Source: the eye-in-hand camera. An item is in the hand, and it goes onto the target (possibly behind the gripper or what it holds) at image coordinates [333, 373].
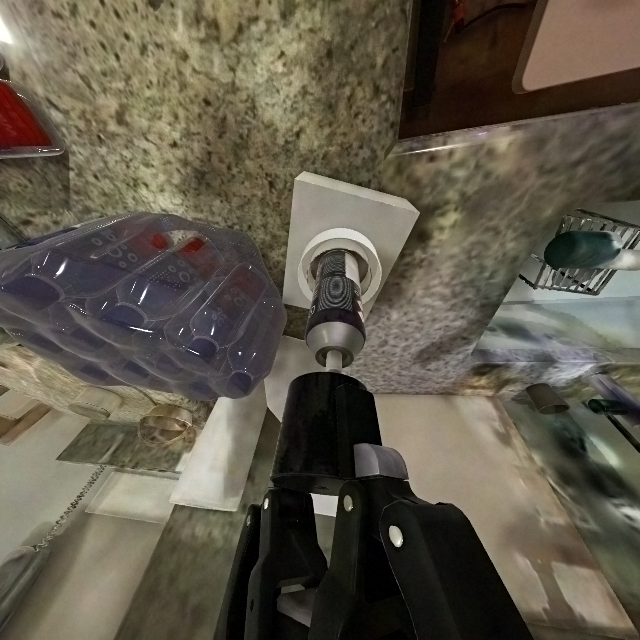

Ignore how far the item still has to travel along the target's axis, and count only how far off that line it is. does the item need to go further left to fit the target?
no
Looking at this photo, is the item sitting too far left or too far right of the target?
It's sitting too far left.
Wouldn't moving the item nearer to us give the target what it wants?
No
